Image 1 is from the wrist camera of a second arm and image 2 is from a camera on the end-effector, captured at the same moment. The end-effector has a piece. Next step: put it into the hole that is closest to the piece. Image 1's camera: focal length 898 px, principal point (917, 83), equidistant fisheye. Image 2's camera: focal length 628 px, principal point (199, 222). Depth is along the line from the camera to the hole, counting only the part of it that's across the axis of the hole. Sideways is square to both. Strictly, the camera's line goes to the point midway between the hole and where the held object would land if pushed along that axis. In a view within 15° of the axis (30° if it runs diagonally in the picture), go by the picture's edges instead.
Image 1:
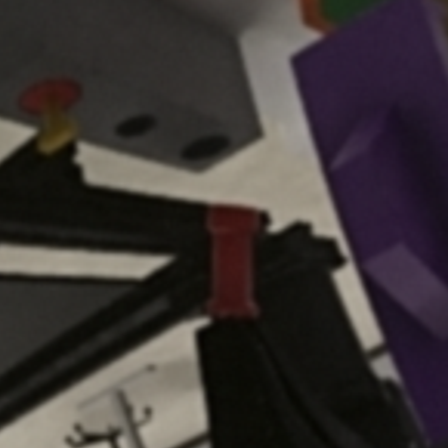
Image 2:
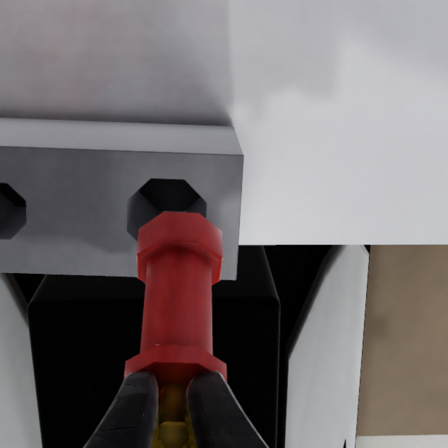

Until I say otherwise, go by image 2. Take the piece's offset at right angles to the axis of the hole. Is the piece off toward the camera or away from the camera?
toward the camera
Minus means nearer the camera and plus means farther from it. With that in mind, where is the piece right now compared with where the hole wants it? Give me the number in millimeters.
-2.9 mm
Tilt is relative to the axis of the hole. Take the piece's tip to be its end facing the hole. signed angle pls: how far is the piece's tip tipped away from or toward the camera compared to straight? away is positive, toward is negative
-26°
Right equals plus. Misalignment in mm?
3.9 mm
